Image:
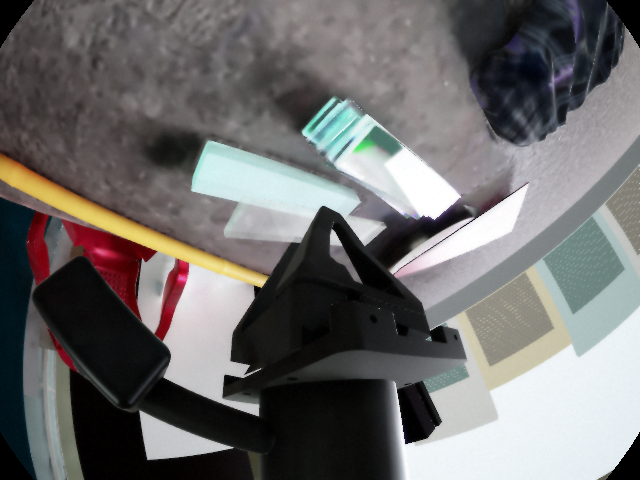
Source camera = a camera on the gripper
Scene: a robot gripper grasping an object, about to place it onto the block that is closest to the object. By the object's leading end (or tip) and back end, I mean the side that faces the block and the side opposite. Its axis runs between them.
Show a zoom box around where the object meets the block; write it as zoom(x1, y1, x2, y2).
zoom(110, 100, 420, 410)
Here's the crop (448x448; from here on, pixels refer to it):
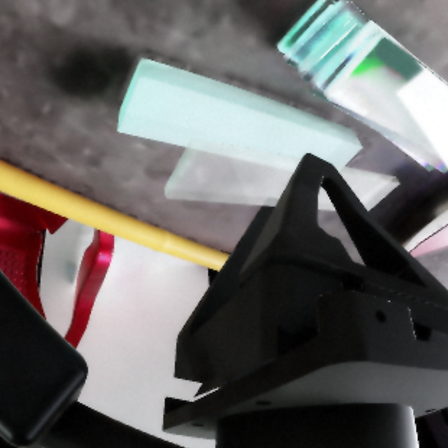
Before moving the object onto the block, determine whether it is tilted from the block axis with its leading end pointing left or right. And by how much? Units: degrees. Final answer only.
4° left
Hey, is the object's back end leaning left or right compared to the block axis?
right
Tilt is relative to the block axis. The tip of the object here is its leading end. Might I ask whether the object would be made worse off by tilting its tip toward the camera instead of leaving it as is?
Yes
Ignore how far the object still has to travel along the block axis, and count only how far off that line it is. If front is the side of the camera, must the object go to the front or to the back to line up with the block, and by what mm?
To the front, 10.4 mm.
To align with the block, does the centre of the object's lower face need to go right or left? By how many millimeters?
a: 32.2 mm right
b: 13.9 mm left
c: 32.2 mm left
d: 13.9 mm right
b
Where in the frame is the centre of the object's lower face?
x=300, y=180
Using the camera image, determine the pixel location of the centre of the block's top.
x=254, y=138
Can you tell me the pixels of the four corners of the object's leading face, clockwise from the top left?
x=191, y=137, x=396, y=176, x=363, y=206, x=163, y=188
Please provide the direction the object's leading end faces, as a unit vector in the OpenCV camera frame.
[-0.36, -0.81, 0.47]
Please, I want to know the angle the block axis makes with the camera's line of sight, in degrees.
45
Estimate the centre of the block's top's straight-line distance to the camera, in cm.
17.4 cm
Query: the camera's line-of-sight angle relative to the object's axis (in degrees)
59
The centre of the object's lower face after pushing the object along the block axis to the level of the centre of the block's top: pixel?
x=286, y=143
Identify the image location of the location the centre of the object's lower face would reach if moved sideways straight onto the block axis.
x=265, y=177
